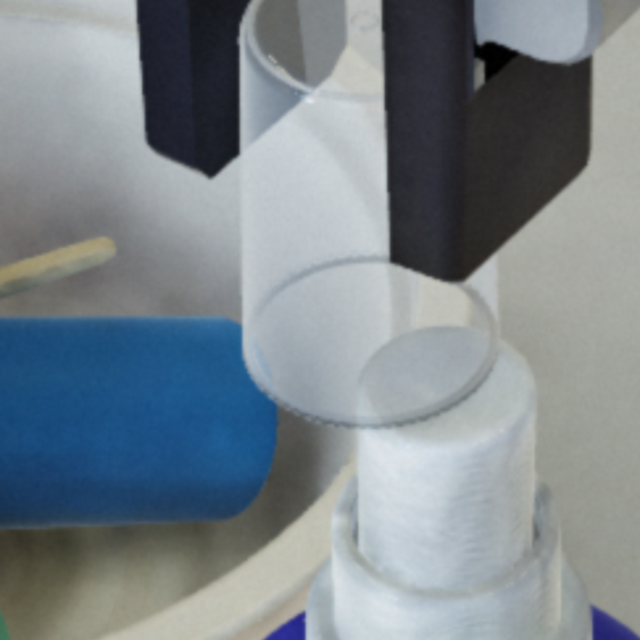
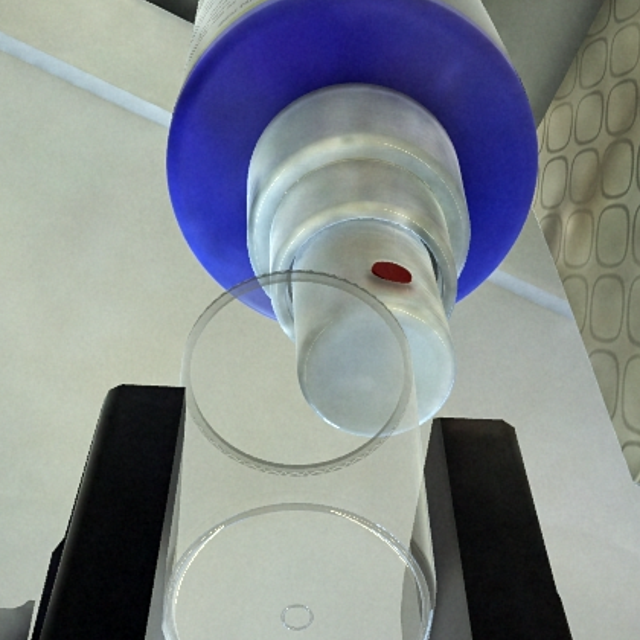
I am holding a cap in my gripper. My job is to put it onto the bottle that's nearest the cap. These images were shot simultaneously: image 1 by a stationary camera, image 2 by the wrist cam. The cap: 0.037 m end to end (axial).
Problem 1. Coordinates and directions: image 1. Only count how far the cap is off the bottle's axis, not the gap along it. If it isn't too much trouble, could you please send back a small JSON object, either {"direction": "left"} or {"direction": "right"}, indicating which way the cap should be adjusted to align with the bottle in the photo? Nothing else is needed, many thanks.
{"direction": "right"}
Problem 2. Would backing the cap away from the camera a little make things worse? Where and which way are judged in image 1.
Yes
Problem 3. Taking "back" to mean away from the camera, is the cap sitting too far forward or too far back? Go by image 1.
too far back
